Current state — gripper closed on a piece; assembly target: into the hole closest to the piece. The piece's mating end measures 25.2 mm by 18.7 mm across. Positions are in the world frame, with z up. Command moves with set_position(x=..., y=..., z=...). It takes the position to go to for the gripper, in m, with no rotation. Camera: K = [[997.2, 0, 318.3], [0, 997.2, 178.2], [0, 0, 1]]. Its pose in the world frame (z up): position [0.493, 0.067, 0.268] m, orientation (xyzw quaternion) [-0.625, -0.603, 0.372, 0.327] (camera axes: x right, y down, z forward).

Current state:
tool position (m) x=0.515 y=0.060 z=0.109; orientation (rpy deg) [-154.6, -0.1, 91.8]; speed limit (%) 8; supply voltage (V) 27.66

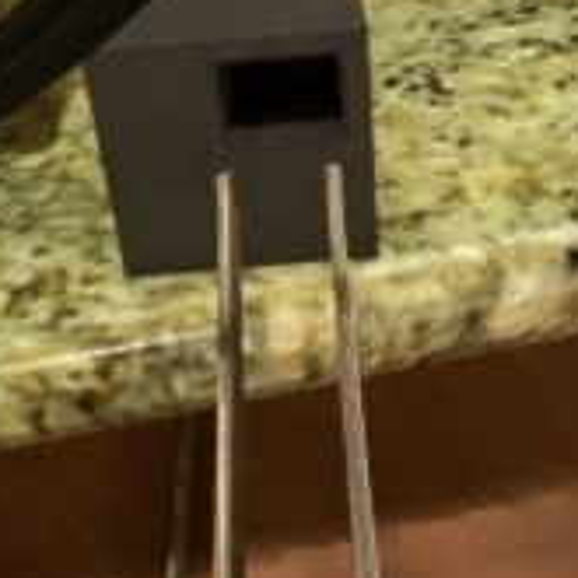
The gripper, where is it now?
x=0.515 y=0.060 z=0.109
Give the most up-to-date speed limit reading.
8%
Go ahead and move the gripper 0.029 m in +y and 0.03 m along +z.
set_position(x=0.515, y=0.089, z=0.139)
